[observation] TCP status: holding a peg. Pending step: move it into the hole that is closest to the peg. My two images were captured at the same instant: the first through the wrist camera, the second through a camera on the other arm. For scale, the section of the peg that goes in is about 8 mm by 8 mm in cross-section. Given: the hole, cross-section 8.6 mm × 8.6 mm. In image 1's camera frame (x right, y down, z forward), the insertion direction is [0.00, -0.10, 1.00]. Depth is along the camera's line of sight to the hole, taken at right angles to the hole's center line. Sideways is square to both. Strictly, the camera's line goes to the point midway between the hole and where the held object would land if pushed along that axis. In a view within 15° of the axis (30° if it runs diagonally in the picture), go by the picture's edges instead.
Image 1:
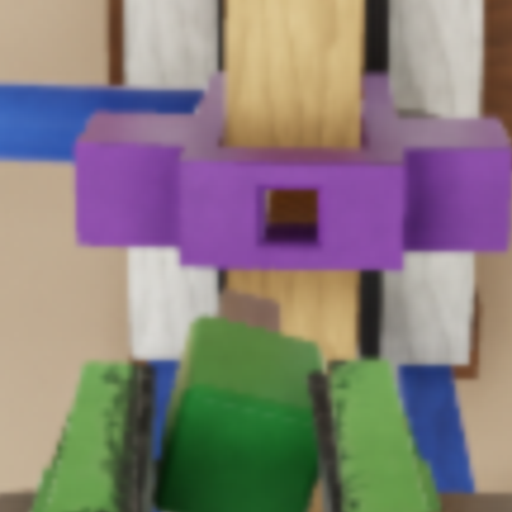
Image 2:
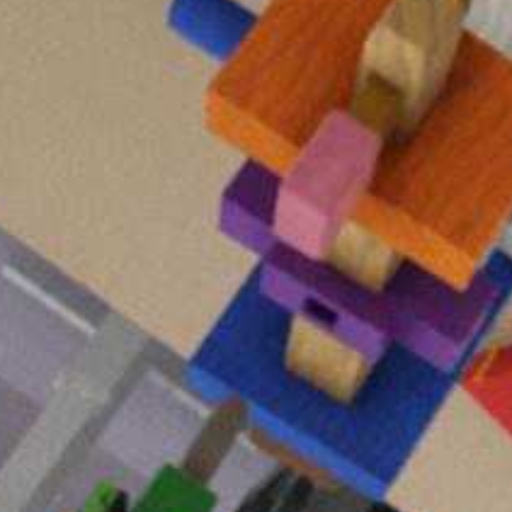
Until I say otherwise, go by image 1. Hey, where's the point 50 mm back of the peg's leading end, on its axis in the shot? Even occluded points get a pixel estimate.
x=242, y=462

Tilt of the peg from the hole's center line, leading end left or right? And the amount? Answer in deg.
left, 3 degrees

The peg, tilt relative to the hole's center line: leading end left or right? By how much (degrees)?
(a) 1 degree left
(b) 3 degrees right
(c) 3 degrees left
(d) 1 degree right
c

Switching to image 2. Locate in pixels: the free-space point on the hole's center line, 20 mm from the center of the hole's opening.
x=281, y=370

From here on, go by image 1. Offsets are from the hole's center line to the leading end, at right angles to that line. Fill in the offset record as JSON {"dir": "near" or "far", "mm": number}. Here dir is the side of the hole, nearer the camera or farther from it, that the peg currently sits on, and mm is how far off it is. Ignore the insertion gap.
{"dir": "far", "mm": 3.7}

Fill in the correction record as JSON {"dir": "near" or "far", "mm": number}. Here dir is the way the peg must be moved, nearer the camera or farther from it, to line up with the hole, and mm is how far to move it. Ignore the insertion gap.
{"dir": "near", "mm": 3.7}

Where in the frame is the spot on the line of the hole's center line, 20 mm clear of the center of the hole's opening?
x=287, y=259

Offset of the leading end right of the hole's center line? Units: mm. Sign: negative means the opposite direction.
-5.1

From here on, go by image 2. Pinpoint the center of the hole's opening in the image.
x=320, y=312

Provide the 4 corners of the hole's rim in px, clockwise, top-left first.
x=307, y=295, x=338, y=314, x=334, y=330, x=303, y=311

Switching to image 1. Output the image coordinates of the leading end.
x=244, y=310

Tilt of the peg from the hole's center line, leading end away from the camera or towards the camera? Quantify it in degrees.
away, 4 degrees

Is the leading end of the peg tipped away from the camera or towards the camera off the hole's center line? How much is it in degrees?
away, 4 degrees

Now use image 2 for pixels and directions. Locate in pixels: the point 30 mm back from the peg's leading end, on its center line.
x=182, y=492

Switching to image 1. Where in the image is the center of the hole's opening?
x=290, y=217

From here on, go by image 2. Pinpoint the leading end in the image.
x=238, y=400

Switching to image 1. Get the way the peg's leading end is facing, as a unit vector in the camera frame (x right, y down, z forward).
[-0.06, -0.04, 1.00]

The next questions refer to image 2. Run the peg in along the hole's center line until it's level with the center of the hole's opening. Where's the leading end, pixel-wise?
x=301, y=307

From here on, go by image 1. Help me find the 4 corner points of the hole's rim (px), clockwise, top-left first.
x=261, y=188, x=320, y=189, x=320, y=245, x=261, y=244

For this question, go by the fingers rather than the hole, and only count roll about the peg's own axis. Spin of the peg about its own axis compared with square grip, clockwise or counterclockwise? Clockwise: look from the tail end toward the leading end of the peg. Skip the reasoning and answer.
clockwise

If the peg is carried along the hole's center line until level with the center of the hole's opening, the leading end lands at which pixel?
x=256, y=234

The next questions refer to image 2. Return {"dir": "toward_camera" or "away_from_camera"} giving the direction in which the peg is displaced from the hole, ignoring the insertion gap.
{"dir": "away_from_camera"}
